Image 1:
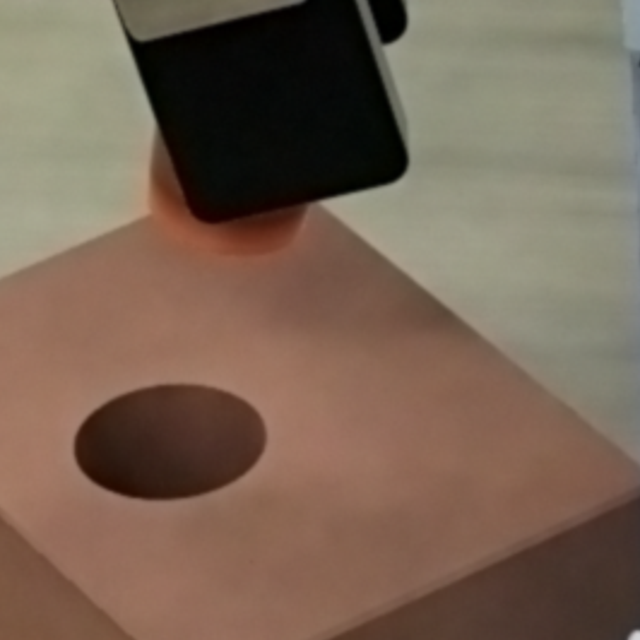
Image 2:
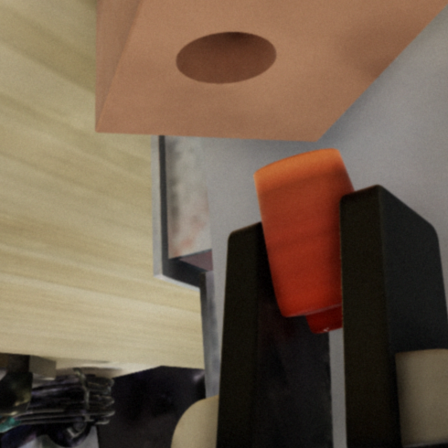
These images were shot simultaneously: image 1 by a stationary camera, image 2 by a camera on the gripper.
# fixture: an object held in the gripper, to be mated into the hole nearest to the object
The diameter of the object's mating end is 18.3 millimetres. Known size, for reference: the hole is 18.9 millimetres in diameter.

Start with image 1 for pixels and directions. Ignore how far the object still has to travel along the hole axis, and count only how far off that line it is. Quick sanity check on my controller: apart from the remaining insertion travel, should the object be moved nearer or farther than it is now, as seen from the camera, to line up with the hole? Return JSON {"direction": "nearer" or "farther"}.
{"direction": "nearer"}

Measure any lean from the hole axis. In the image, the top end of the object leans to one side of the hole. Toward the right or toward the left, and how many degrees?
Toward the right, 14.8°

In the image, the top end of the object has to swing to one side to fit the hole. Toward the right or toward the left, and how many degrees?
Toward the left, 14.8°

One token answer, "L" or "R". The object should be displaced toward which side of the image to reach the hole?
L

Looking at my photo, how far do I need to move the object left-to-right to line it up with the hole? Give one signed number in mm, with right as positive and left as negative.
-7.4 mm
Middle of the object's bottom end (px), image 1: (224, 210)
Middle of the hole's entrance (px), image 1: (170, 441)
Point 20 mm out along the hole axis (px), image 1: (153, 275)
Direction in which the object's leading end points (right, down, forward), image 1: [-0.17, 0.79, 0.59]
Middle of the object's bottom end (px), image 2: (295, 161)
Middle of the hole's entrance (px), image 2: (226, 59)
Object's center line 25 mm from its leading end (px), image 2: (337, 306)
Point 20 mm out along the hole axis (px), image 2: (236, 157)
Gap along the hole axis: 21.7 mm
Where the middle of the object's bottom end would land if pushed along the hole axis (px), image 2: (281, 56)
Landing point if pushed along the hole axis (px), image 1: (241, 390)

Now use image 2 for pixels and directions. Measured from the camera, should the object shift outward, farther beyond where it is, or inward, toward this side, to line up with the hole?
Inward

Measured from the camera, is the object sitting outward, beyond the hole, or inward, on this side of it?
Outward
